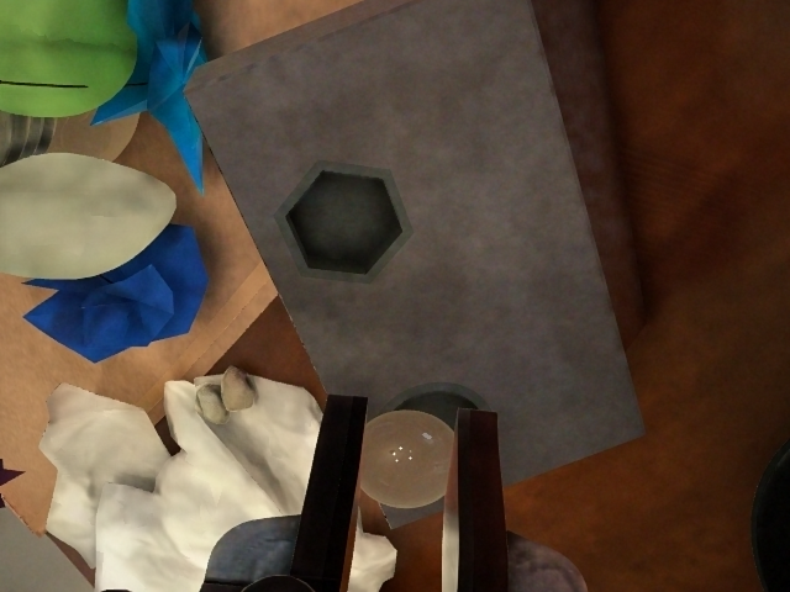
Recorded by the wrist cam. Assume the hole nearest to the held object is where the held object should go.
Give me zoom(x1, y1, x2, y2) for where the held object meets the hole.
zoom(250, 200, 590, 540)
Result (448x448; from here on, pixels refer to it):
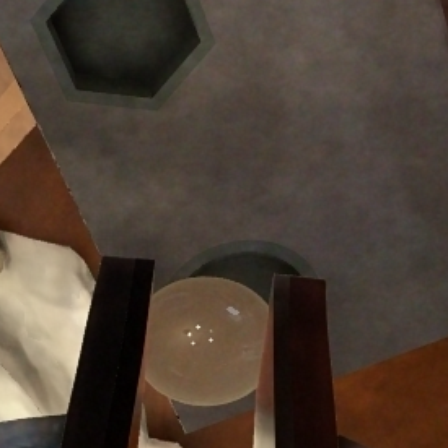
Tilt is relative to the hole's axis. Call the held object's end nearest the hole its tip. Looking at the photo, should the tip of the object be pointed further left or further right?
It should be pointed further left.
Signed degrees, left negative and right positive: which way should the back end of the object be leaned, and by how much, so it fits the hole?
+11°
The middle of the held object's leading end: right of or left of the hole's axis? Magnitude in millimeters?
left, 5.1 mm
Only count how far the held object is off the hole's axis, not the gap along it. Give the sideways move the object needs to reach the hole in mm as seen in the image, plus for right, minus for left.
+5.1 mm
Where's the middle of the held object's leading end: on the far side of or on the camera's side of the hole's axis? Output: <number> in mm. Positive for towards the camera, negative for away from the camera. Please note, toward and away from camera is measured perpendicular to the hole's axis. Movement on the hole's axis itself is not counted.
11.8
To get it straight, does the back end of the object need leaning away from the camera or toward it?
Toward the camera
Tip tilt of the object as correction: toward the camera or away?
As correction, the tip should be tilted 3° away from the camera.
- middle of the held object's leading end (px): (206, 321)
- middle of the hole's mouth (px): (240, 311)
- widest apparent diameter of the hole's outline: 140 px
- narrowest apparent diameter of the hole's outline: 112 px
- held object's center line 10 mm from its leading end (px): (203, 372)
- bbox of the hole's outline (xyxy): [171, 252, 309, 367]
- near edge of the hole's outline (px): (225, 253)
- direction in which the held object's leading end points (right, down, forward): [0.05, -0.51, 0.86]
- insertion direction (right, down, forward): [-0.13, -0.42, 0.90]
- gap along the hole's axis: 16.5 mm
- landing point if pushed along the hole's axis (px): (191, 257)
